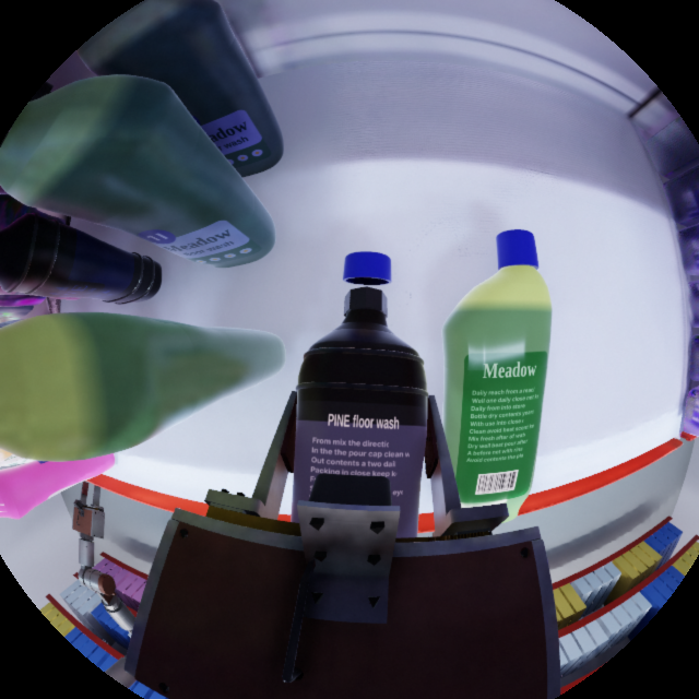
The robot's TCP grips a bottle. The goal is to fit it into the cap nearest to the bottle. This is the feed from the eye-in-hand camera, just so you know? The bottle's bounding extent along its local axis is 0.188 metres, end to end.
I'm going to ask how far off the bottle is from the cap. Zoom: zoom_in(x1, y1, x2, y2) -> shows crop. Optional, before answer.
zoom_in(280, 230, 490, 440)
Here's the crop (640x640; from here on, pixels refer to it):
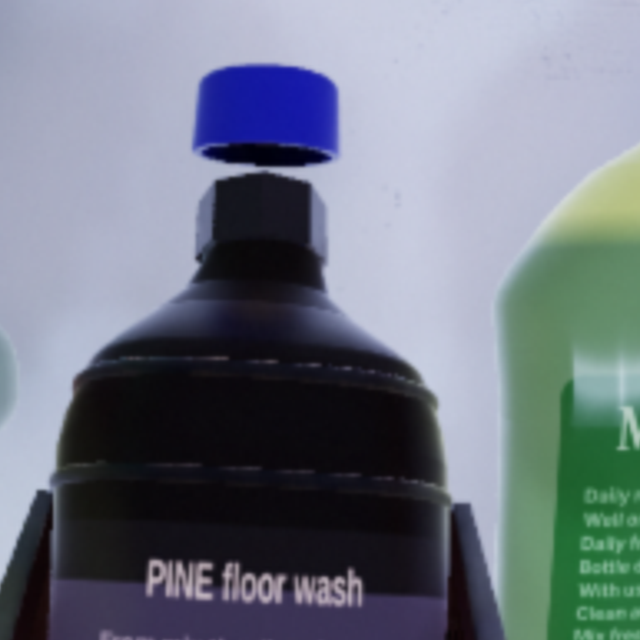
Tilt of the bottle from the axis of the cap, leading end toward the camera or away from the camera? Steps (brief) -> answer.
If it were straight, the bottle would be seen about 84° from end-on
It's seen about 61° from end-on
Its rear end leans 84 - 61 = 23° toward the camera, so its leading end points away from the camera
=> away
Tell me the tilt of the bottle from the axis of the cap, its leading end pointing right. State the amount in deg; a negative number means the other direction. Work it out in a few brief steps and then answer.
Leading end at [262, 203]
50 mm back along its center line: [253, 435]
If it were straight, that would be at [252, 439]
The difference has a component of 0.7 px right
At about 4.92 px/mm, that's 0.7 / 4.92 = 0.1 mm
Its rear end leans asin(0.1 / 50) = 0° that way
=> 0
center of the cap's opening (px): [265, 155]
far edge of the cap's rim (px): [265, 165]
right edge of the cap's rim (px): [331, 158]
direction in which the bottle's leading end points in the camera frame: [0.06, -0.95, 0.32]
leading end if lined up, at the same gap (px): [263, 206]
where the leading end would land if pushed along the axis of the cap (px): [264, 151]
